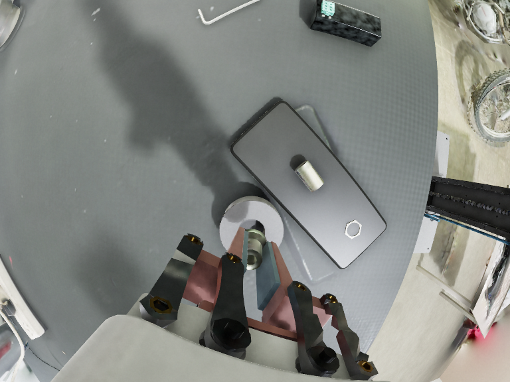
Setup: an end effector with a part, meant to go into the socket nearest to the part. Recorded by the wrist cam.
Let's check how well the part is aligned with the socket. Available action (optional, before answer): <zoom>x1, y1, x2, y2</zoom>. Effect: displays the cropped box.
<zoom>200, 190, 300, 290</zoom>
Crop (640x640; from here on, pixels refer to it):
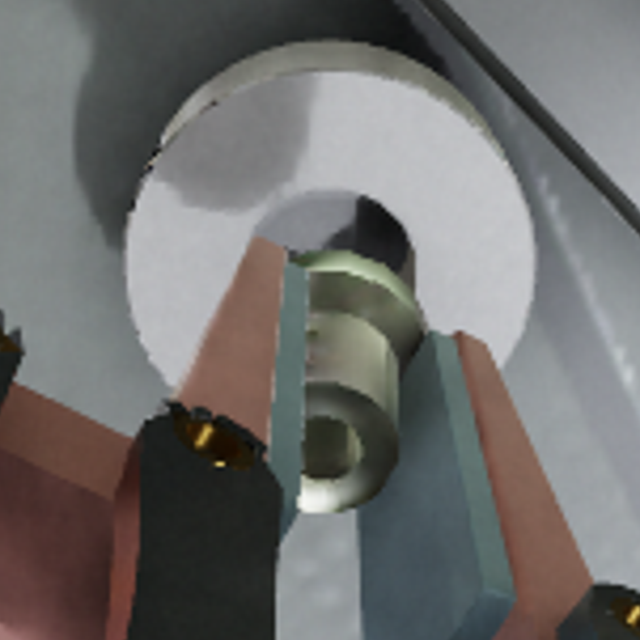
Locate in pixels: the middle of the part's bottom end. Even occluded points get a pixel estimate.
(331, 342)
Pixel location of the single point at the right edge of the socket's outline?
(418, 269)
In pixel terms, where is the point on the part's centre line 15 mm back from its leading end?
(325, 397)
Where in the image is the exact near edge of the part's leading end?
(328, 249)
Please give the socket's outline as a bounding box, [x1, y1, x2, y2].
[242, 188, 416, 352]
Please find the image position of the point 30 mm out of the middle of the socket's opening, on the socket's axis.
(331, 350)
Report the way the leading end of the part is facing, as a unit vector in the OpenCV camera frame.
[0.03, -0.19, 0.98]
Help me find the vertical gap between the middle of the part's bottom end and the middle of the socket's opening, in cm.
3.12 cm
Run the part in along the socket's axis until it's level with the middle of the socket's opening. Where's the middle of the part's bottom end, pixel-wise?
(328, 262)
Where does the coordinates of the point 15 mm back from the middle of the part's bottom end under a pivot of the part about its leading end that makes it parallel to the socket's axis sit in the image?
(332, 391)
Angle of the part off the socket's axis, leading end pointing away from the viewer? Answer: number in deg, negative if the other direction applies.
-3
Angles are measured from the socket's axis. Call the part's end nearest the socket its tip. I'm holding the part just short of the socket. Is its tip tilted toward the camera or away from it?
Toward the camera.
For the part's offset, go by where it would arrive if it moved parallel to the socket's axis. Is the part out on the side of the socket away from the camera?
No
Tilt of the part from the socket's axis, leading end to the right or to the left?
right
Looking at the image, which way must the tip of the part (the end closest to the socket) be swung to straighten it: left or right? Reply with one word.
left
